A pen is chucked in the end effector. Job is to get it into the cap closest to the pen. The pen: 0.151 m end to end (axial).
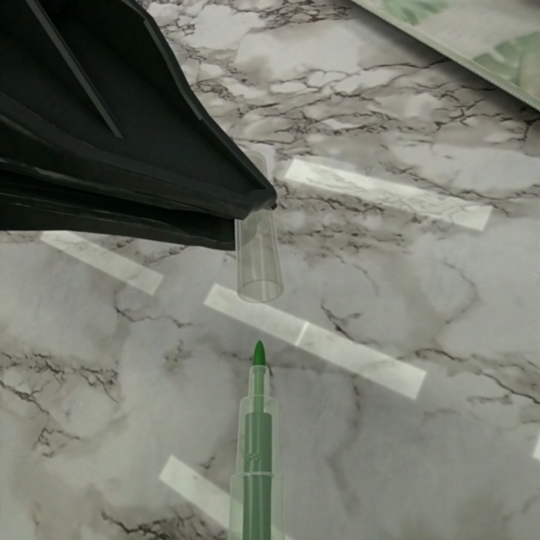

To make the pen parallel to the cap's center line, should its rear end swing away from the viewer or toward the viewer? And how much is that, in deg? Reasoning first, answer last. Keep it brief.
Leading end at (259, 340)
30 mm back along its center line: (257, 494)
If it were straight, that would be at (272, 493)
The difference has a component of 0.4 px away from the viewer
At about 0.94 px/mm, that's 0.4 / 0.94 = 0.4 mm
Its rear end leans asin(0.4 / 30) = 1° that way, so its leading end points toward the viewer
Answer: toward, 1°

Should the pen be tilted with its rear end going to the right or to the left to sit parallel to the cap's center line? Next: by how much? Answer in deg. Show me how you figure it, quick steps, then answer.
Leading end at (259, 340)
30 mm back along its center line: (257, 494)
If it were straight, that would be at (272, 493)
The difference has a component of 15.1 px to the left
At about 5.61 px/mm, that's 15.1 / 5.61 = 2.7 mm
Its rear end leans asin(2.7 / 30) = 5° that way, so its leading end points to the right
Answer: right, 5°

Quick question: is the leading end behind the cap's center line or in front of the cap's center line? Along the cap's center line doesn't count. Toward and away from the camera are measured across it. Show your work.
Leading end at (259, 340), cap at (260, 291)
Gap along the axis ≈ 10.5 mm
Pushed straight in, it lands at (256, 297)
Its miss has a component of 5.7 px away from the viewer
Scale that way ≈ 2.3 px/mm
Offset = 5.7 / 2.3 = 2.5 mm
Answer: behind
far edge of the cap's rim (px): (261, 301)
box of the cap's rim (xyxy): [241, 281, 279, 301]
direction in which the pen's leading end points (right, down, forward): [0.00, -0.84, 0.54]
